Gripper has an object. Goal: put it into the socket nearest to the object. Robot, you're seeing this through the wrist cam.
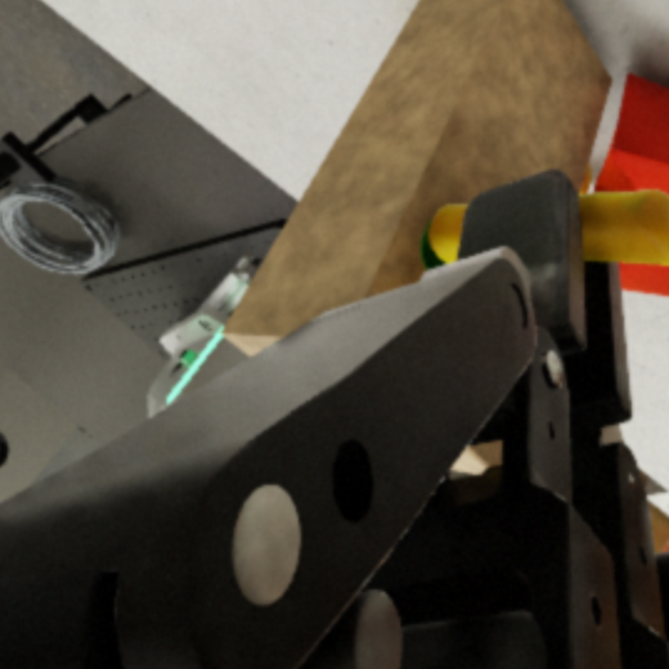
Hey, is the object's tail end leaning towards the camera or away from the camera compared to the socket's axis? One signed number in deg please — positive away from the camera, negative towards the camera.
-1
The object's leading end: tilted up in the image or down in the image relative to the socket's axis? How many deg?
0 deg
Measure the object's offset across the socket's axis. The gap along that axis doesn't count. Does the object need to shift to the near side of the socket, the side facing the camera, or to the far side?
far
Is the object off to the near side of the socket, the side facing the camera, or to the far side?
near
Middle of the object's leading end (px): (443, 237)
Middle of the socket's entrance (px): (444, 252)
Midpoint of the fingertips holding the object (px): (538, 228)
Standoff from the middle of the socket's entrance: 0.09 cm
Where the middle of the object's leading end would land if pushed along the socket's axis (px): (440, 237)
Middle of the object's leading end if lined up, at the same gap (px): (448, 252)
